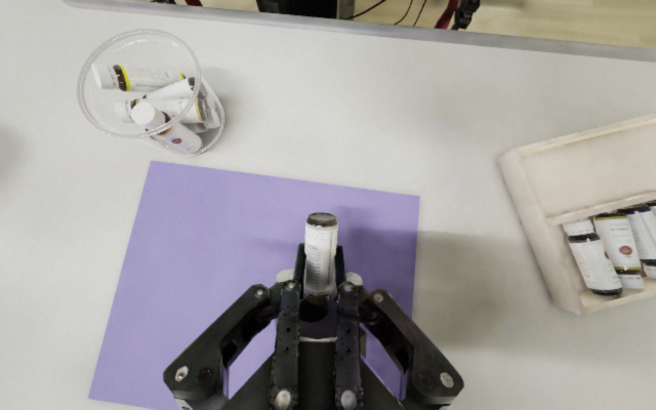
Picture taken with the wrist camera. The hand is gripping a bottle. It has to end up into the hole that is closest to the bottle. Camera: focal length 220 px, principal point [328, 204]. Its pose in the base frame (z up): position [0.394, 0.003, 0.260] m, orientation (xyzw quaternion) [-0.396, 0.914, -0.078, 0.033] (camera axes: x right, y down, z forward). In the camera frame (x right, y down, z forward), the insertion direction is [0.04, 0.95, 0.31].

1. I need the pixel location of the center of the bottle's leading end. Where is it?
[317, 297]

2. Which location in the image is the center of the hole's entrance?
[312, 308]

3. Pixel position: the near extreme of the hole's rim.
[313, 322]

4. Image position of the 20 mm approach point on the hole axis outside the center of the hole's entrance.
[310, 289]

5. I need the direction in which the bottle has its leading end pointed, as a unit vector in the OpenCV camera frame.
[-0.06, 0.97, 0.25]

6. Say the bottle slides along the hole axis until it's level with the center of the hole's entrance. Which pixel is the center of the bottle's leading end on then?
[318, 308]

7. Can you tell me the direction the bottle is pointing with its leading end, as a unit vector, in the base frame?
[-0.62, 0.66, -0.41]

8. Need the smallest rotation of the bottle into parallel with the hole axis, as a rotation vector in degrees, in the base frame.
[-4, -1, 5]

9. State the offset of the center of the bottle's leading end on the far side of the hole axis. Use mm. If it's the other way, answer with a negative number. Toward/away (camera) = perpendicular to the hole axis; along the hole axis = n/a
-1

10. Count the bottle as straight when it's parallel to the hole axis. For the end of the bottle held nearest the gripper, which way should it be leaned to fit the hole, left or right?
left

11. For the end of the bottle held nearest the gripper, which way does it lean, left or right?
right

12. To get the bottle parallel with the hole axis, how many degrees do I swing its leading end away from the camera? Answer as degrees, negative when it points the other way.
3

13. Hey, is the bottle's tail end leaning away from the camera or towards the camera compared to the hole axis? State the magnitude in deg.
3 deg away

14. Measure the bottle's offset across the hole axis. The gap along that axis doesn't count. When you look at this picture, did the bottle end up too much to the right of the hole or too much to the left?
right

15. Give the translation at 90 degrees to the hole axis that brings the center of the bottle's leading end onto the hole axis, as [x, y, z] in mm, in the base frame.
[3.4, 3.8, -0.1]
